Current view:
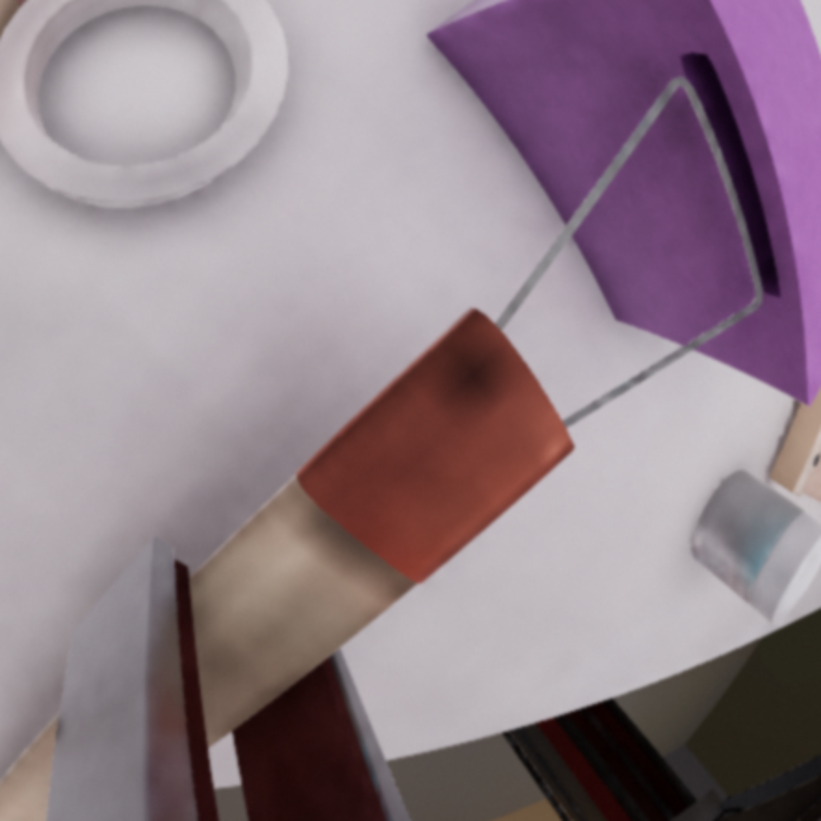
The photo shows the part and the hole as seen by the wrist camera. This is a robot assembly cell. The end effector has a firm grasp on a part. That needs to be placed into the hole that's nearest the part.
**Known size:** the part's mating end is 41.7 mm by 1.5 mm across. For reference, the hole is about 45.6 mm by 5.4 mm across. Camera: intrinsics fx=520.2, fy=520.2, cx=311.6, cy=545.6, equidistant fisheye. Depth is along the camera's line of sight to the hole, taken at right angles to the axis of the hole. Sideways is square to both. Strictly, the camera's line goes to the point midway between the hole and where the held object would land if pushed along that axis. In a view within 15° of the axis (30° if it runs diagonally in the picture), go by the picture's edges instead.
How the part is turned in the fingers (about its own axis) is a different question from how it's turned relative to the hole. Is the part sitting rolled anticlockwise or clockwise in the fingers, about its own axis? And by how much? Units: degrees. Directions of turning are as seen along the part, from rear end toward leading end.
1° anticlockwise
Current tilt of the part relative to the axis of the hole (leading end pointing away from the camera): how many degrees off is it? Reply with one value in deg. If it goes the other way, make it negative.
-3
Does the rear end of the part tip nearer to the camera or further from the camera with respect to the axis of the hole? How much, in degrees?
3° further
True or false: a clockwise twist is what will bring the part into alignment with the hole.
True
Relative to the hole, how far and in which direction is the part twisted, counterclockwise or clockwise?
It's twisted 3° counterclockwise.
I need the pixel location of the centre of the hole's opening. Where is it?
(743, 186)
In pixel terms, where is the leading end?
(735, 195)
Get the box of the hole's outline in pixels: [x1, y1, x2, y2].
[674, 52, 781, 299]
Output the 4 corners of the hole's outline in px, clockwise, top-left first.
(674, 53), (707, 52), (781, 299), (757, 290)
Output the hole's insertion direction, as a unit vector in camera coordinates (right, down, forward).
[0.65, -0.72, -0.24]
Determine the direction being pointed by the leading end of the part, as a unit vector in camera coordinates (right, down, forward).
[0.70, -0.64, -0.31]
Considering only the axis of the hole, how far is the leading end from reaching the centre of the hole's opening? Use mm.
2.8 mm
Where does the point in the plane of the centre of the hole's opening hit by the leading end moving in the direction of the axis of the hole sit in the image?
(741, 186)
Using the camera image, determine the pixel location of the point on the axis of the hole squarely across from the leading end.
(737, 195)
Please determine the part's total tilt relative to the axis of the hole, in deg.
7
